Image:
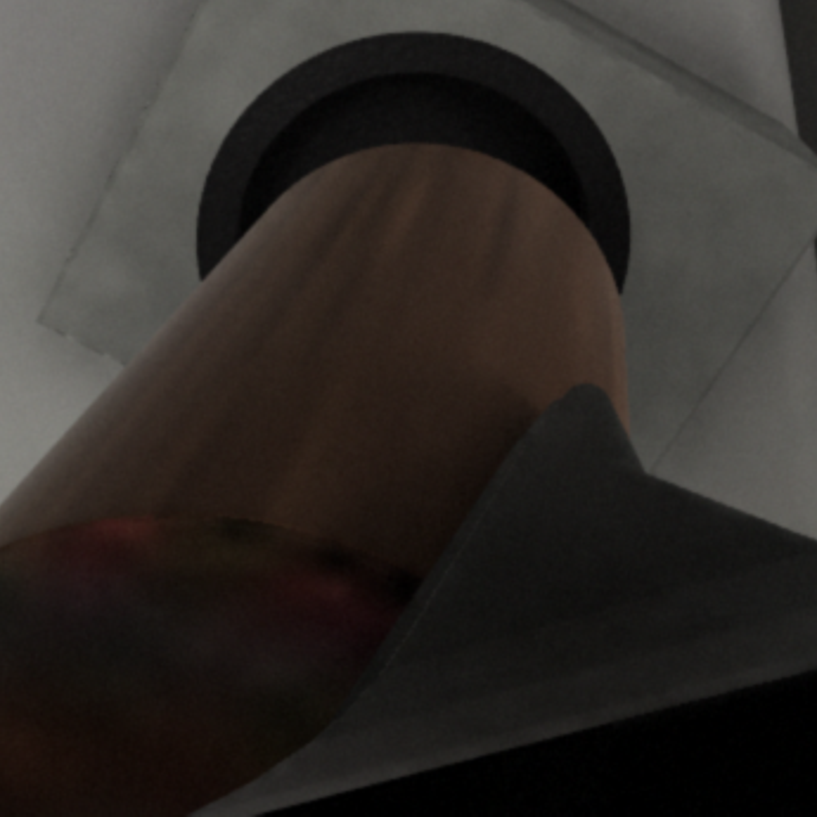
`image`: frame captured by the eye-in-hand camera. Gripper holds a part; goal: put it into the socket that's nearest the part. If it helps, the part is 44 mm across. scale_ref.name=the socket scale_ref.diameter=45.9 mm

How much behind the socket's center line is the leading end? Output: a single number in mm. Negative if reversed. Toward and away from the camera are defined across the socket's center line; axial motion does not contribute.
-0.3
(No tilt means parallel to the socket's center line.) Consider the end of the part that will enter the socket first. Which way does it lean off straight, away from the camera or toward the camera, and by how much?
Away from the camera, 5°
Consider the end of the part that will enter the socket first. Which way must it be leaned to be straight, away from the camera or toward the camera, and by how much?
Toward the camera, 5°
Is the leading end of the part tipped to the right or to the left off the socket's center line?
Right
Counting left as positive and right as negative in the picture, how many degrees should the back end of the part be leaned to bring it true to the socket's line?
-8°
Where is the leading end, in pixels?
[421, 340]
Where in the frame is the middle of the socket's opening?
[413, 247]
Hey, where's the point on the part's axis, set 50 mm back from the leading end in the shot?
[351, 534]
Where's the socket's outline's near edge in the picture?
[392, 73]
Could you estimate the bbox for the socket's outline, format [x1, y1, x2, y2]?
[235, 72, 591, 409]
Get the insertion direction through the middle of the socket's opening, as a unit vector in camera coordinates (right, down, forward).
[-0.01, -0.36, 0.93]
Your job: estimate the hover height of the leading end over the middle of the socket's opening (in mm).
32.2 mm
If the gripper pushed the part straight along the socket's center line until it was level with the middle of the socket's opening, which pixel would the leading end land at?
[409, 245]
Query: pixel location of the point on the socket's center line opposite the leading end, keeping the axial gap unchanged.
[425, 343]
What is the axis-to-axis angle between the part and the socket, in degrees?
10°
